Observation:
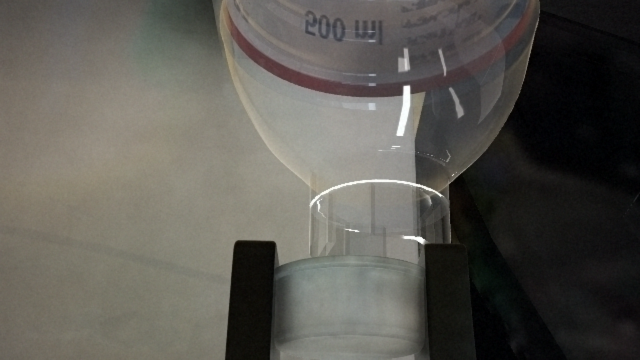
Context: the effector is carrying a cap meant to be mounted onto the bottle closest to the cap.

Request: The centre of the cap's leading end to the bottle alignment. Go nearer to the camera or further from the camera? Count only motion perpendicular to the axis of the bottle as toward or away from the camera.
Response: Nearer
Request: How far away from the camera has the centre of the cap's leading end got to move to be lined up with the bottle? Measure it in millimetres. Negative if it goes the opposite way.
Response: -2
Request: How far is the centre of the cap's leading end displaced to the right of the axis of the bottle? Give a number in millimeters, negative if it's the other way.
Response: -5
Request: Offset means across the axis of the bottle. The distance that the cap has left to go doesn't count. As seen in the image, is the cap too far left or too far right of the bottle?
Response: Too far left
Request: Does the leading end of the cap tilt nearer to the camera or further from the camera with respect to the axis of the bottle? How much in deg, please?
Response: 1 degree nearer
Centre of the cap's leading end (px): x=349, y=278
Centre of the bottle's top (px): x=379, y=254
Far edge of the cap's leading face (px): x=350, y=299
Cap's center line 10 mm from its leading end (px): x=349, y=335
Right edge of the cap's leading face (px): x=432, y=278
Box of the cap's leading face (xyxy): [267, 254, 432, 298]
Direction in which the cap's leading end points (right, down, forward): [0.01, -0.92, 0.40]
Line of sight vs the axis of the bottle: 71 degrees
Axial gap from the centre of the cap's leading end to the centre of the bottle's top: 4 mm
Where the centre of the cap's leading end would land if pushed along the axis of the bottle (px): x=349, y=257
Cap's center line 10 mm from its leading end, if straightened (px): x=349, y=335
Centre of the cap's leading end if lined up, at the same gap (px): x=379, y=276
